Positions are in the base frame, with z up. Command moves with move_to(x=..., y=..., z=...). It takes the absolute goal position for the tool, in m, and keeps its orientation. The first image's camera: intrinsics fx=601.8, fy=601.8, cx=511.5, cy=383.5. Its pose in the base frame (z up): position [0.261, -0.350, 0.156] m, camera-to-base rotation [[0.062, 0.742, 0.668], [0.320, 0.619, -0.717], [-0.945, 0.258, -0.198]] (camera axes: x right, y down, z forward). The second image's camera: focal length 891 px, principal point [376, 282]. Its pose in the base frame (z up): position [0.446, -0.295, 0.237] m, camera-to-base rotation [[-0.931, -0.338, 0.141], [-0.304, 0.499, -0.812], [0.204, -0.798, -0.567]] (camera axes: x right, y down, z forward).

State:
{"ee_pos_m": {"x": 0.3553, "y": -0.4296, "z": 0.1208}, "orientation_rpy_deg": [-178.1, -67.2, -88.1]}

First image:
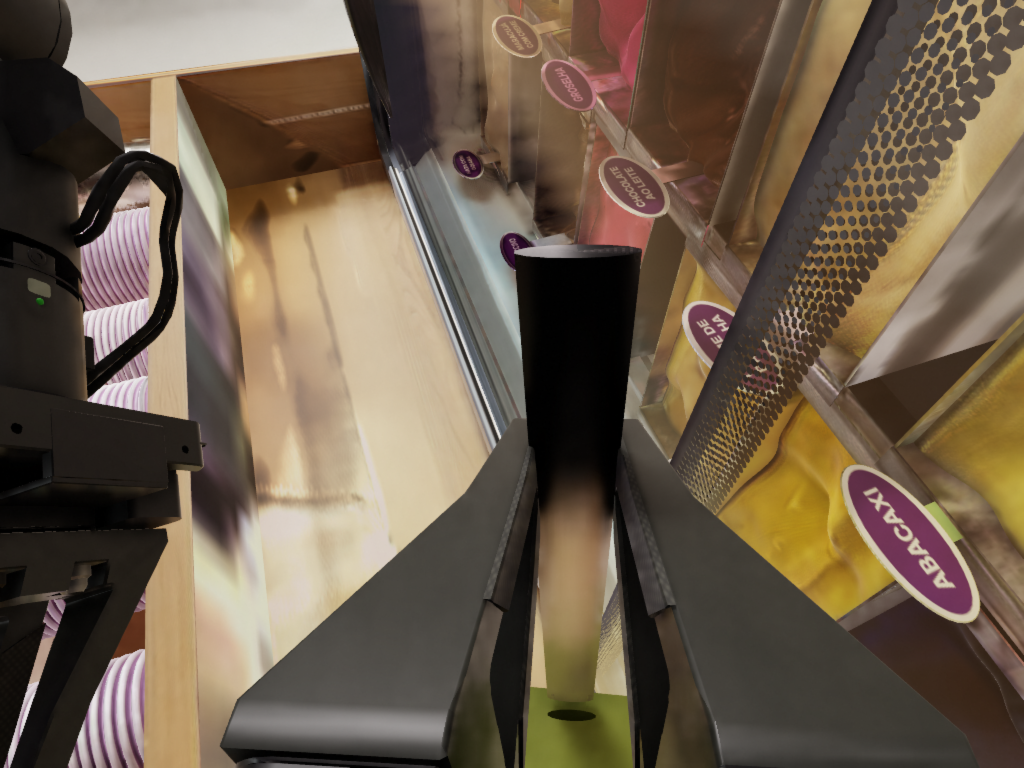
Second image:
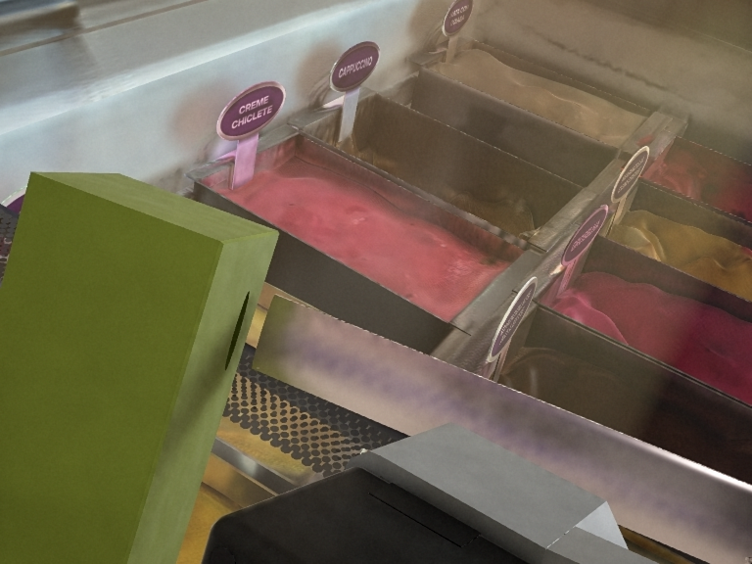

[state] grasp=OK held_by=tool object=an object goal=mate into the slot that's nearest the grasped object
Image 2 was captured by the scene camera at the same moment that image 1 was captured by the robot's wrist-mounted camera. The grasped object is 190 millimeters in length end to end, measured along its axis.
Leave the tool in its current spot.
move_to(x=0.3553, y=-0.4296, z=0.1208)
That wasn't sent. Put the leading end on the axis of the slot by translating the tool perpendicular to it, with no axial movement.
move_to(x=0.3553, y=-0.4252, z=0.1221)
